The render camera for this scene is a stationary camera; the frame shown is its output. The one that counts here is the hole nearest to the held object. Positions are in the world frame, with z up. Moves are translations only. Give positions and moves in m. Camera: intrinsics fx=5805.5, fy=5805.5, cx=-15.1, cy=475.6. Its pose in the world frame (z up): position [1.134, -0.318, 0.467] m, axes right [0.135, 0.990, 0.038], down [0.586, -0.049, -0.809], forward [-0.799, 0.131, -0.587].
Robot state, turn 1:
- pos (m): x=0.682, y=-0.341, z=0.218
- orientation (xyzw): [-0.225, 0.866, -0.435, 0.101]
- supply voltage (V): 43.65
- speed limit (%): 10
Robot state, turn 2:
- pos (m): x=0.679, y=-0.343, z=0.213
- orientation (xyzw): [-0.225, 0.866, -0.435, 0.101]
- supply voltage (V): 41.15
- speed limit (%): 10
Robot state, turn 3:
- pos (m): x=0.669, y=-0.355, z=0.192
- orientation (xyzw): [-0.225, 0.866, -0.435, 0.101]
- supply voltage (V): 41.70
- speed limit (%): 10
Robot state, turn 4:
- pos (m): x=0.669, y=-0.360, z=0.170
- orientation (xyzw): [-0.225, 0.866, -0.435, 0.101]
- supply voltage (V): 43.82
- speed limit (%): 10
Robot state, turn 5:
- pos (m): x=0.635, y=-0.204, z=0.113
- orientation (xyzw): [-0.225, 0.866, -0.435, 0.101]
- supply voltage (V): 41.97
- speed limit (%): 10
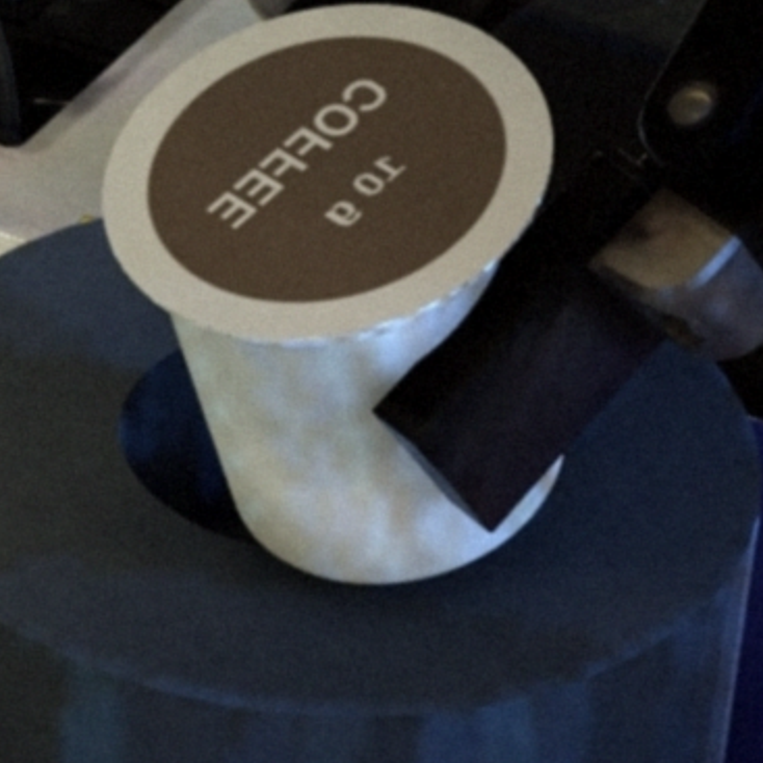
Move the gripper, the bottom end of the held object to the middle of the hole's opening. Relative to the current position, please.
x=-0.014, y=-0.006, z=-0.007
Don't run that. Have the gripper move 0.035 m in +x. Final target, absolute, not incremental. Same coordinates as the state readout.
x=0.670, y=-0.204, z=0.113
